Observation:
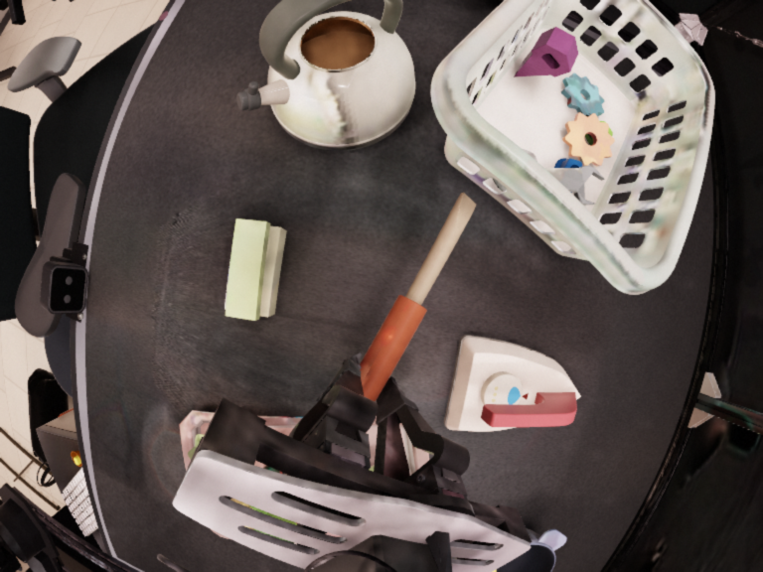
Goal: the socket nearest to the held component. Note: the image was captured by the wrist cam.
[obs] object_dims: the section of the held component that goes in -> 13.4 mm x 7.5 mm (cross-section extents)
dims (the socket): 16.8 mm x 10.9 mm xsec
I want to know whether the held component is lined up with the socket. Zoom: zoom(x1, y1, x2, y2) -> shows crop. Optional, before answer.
zoom(280, 0, 640, 360)
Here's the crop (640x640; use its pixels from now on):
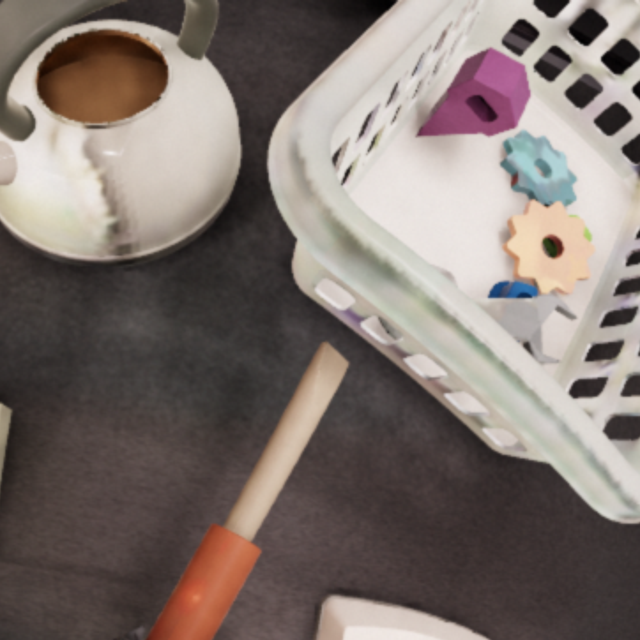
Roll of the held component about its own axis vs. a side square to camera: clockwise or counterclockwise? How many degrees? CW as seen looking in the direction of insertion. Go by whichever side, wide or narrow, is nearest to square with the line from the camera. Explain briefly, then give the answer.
Across its leading end, its midline runs from (324, 340) to (347, 362)
Square to the camera, that would run from (320, 343) to (352, 360)
So it's rolled about 33° clockwise
Answer: 33° clockwise
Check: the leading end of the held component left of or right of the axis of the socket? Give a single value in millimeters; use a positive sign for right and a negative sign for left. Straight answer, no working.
-4.1
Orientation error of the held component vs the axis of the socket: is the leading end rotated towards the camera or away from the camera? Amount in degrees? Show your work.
If it were straight, the held component would be seen about 70° from end-on
It's seen about 65° from end-on
Its rear end leans 70 - 65 = 5° towards the camera, so its leading end points away from the camera
Answer: 5° away
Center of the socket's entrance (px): (481, 108)
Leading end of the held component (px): (336, 351)
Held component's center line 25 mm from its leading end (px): (306, 407)
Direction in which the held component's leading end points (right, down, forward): [0.49, -0.87, 0.08]
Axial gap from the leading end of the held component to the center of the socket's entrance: 156.7 mm
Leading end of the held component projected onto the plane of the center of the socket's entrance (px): (476, 100)
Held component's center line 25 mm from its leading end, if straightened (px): (303, 407)
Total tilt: 5°
